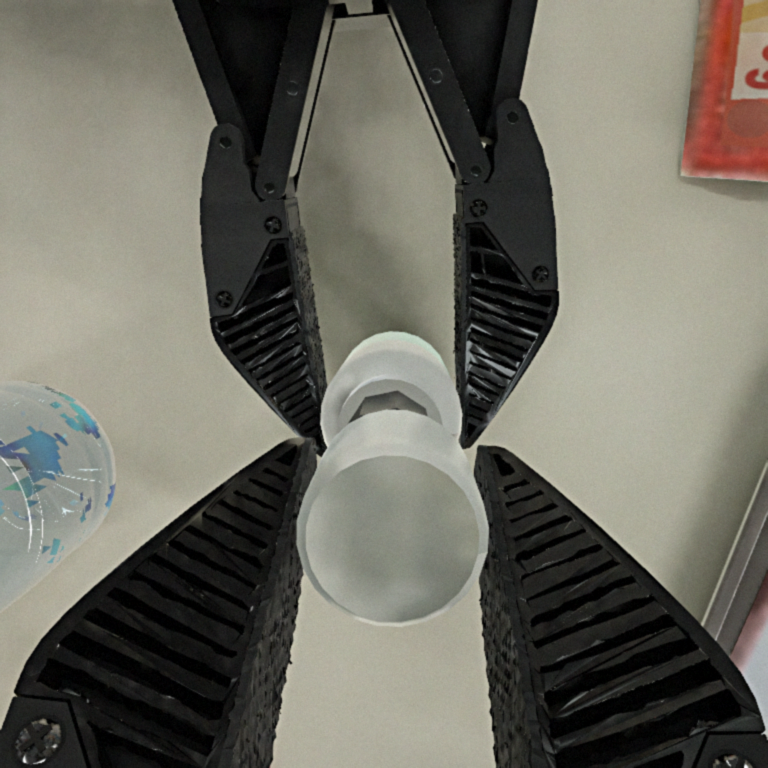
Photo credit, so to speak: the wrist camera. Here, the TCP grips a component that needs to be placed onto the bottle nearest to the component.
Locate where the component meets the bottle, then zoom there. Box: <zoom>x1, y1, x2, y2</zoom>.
<zoom>260, 330, 520, 590</zoom>
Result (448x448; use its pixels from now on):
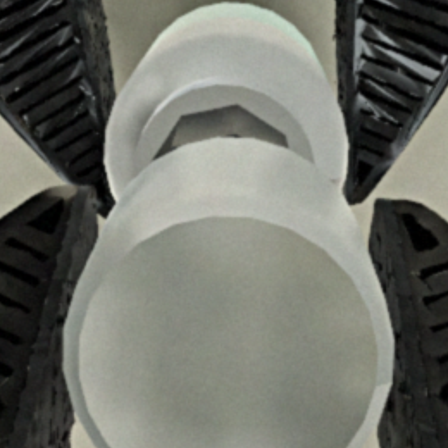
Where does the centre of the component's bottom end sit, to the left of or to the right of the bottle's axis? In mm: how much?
2.0 mm right
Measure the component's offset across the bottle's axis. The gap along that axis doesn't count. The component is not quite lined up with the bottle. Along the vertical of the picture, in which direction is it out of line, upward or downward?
Upward
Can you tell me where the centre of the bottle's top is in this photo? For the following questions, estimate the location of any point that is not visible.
(219, 216)
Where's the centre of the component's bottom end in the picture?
(231, 268)
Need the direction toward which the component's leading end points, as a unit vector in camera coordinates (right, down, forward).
[0.03, -0.14, 0.99]
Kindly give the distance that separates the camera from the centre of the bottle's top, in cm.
15.8 cm
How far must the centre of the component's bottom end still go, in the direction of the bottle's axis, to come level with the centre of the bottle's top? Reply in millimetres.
Can't tell exactly when looking along the axis: roughly 25 to 42 mm. A look from the side would help.
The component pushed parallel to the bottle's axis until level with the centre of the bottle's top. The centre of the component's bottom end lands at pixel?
(235, 194)
